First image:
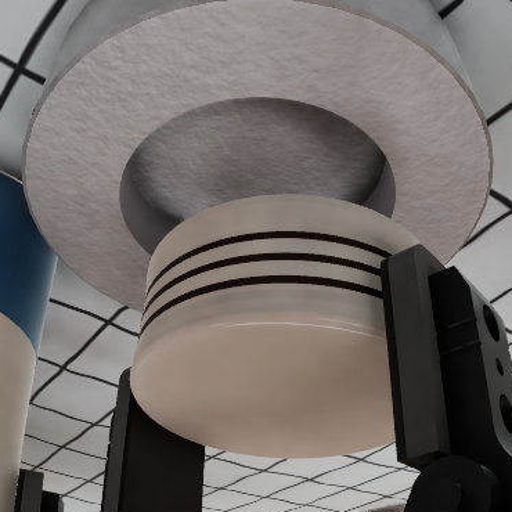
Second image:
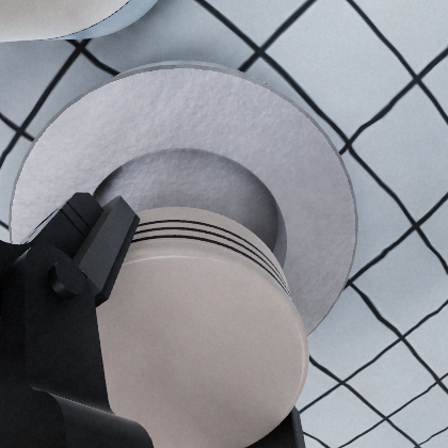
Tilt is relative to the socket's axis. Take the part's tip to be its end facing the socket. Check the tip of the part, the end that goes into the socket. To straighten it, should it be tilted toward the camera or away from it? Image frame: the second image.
Toward the camera
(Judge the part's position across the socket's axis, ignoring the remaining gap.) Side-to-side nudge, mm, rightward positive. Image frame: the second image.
0.6 mm
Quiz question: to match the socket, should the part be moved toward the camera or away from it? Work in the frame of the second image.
Toward it
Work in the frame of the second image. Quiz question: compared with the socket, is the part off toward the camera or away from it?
Away from it
